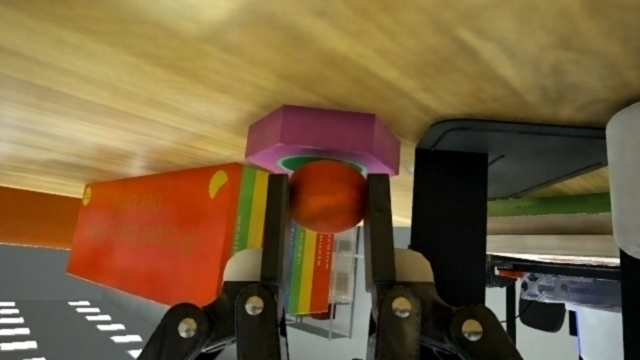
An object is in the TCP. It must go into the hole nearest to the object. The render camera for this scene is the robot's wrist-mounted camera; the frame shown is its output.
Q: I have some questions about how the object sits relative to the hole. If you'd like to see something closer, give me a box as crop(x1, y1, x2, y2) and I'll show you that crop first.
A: crop(220, 60, 450, 290)
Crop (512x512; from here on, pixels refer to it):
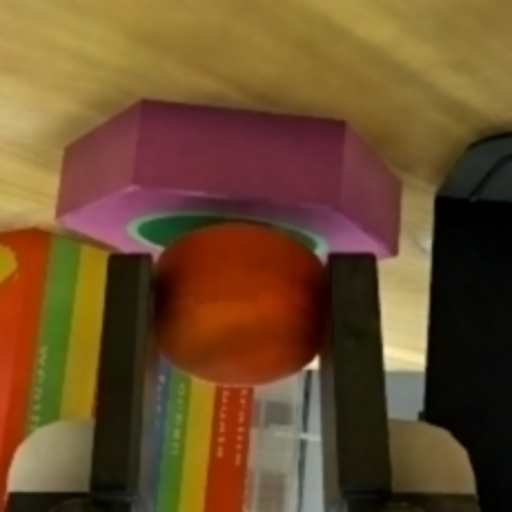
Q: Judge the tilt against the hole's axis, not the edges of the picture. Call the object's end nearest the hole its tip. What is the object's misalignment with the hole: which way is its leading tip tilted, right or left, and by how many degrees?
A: Left, 2 degrees
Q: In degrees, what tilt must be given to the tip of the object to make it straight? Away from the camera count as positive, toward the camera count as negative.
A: -28°
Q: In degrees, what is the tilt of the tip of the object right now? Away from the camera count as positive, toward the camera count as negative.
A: +28°
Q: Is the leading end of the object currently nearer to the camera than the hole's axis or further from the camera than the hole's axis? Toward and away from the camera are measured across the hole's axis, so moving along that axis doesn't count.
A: Nearer
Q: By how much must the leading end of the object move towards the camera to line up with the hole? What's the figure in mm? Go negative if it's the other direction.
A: -19.5
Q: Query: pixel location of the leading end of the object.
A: (239,279)
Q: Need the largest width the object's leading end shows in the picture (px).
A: 174
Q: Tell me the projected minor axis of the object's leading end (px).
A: 107
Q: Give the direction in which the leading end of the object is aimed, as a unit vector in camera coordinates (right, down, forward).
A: [0.05, -0.78, 0.63]
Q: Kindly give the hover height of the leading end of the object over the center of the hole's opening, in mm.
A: 11.1
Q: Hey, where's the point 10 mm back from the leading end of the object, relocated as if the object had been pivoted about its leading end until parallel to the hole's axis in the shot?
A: (234,337)
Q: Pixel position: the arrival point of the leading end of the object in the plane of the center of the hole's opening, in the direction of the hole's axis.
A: (245,216)
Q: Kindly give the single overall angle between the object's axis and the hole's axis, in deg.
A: 28
